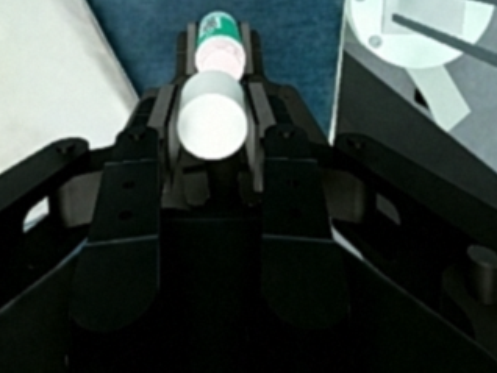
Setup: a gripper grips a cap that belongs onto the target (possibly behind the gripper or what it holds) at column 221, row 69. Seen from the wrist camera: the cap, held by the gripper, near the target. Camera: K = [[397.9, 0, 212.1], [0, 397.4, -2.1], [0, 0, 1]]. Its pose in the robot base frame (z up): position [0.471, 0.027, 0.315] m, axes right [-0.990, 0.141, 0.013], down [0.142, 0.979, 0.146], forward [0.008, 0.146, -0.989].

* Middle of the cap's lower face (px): (212, 99)
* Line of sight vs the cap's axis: 24°
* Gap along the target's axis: 24.5 mm
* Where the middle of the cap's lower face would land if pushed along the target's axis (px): (211, 78)
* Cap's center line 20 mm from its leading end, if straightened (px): (213, 120)

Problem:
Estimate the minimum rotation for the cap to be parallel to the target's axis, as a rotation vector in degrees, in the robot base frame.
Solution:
[2, -1, 0]

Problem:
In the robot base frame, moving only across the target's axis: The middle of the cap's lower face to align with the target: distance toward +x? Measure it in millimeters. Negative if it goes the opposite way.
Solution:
-5.1

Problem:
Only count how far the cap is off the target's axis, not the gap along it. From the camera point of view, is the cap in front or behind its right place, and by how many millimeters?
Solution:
Behind, 4.2 mm

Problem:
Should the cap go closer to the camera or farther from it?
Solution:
Closer

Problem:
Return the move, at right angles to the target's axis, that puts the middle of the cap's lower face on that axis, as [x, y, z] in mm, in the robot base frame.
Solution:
[-5.1, -3.9, 0.0]
